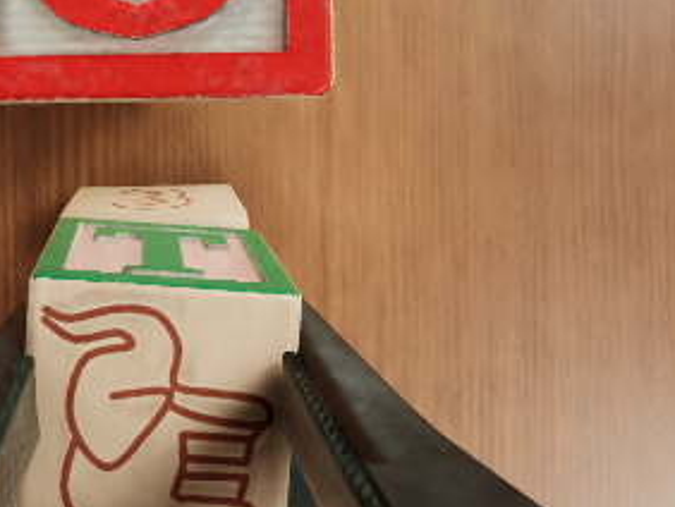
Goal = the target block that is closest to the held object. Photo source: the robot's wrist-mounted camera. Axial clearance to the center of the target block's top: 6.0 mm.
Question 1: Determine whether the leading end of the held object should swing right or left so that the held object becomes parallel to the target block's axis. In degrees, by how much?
right, 1.4 deg
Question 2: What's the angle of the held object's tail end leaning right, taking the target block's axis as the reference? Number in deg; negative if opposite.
1.4
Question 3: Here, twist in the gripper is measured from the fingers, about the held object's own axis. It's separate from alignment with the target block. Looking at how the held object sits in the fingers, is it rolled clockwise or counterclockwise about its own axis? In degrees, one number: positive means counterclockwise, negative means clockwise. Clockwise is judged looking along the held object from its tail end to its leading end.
-6.1
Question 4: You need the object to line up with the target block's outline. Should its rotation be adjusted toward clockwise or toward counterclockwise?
It should be adjusted toward counterclockwise.
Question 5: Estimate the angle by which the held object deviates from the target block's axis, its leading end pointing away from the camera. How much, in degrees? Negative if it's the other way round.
-1.0
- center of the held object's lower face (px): [152, 322]
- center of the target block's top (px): [155, 310]
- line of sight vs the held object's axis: 20.1 deg
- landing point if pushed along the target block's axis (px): [152, 309]
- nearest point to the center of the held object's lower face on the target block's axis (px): [154, 323]
